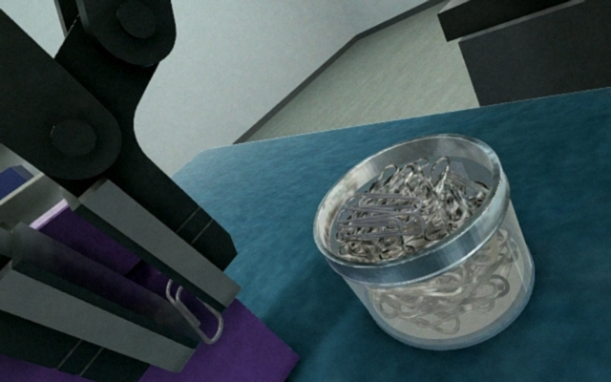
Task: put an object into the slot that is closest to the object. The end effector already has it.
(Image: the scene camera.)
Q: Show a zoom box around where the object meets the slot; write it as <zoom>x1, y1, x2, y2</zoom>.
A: <zoom>100, 190, 280, 370</zoom>
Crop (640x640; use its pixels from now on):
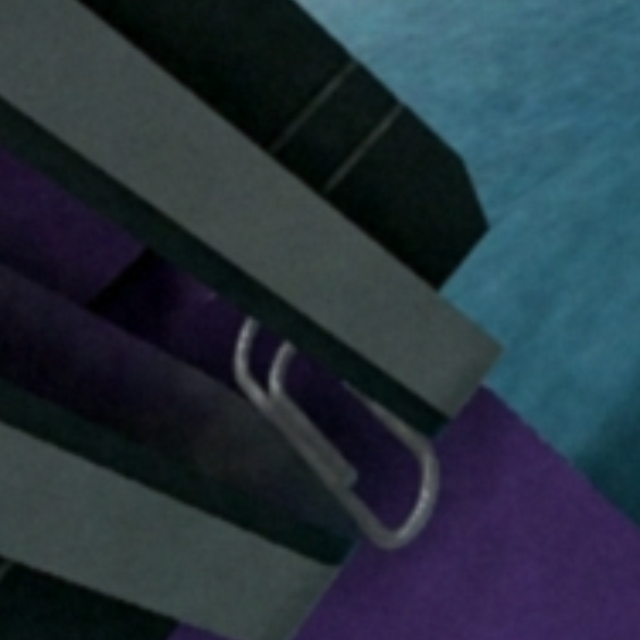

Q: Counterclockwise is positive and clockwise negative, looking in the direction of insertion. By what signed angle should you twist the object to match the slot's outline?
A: -20°

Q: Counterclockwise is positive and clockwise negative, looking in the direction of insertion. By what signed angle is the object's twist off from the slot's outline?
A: +20°

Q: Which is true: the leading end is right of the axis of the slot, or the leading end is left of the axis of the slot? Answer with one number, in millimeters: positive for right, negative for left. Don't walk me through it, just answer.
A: 6.3

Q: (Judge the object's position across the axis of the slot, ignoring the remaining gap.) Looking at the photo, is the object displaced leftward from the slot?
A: No

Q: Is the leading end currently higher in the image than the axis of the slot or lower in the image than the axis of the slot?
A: lower

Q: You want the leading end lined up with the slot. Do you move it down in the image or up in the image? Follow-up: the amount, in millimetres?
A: up, 3.1 mm

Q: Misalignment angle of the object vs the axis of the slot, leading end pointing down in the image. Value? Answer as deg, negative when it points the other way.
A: -8

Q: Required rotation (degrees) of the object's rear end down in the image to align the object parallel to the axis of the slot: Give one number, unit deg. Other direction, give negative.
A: -8

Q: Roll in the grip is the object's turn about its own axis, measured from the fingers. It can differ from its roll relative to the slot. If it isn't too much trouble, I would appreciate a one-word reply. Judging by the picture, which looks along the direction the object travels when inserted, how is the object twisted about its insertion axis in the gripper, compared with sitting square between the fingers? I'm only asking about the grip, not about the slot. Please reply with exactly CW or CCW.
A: CCW

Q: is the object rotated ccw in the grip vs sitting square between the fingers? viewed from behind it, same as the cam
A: yes

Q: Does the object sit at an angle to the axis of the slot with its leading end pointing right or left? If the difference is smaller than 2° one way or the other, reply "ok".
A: left

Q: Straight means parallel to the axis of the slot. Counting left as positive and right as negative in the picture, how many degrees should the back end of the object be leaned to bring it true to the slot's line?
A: 7°

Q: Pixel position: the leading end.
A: (249,322)

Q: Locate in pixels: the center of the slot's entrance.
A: (157,295)

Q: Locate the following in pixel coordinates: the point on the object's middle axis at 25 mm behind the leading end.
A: (398,477)

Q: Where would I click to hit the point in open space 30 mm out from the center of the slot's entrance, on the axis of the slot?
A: (253,443)

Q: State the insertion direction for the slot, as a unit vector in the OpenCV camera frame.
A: [-0.58, -0.06, 0.81]

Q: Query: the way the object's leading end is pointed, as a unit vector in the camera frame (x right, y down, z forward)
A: [-0.68, -0.19, 0.71]

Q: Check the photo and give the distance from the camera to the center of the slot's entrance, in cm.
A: 9.8 cm

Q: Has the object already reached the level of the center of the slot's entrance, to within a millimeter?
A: yes

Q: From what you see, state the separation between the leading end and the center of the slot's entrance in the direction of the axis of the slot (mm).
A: 0.9 mm

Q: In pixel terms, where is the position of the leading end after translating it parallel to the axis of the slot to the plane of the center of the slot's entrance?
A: (247,318)

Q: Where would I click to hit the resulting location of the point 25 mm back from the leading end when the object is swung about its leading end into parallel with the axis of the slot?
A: (348,440)
